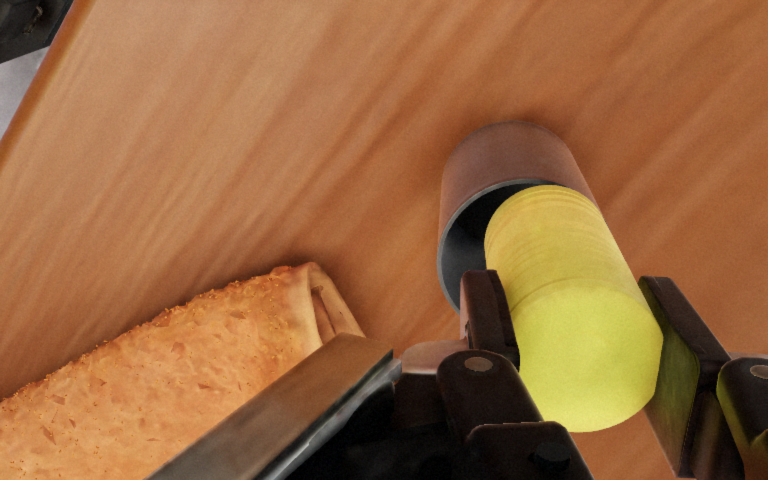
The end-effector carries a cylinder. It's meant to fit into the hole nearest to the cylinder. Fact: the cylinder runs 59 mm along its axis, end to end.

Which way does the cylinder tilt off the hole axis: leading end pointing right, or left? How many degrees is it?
left, 1°
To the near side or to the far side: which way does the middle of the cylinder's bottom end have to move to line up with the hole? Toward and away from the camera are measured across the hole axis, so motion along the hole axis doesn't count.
far side
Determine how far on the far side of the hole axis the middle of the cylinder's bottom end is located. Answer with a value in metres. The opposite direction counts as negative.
-0.0048
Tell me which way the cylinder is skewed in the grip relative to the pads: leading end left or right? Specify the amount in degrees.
right, 2°
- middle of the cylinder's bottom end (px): [545, 242]
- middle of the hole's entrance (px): [525, 263]
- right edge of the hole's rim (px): [609, 244]
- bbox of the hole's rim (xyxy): [441, 183, 610, 337]
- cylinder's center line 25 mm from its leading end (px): [558, 284]
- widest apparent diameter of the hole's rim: 169 px
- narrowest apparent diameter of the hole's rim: 153 px
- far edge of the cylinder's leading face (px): [557, 296]
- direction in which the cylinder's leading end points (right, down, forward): [0.07, -0.36, 0.93]
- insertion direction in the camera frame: [0.08, -0.37, 0.93]
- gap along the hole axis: 0.0016 m
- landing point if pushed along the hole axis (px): [544, 240]
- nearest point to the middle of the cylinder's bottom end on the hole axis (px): [525, 265]
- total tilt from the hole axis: 1°
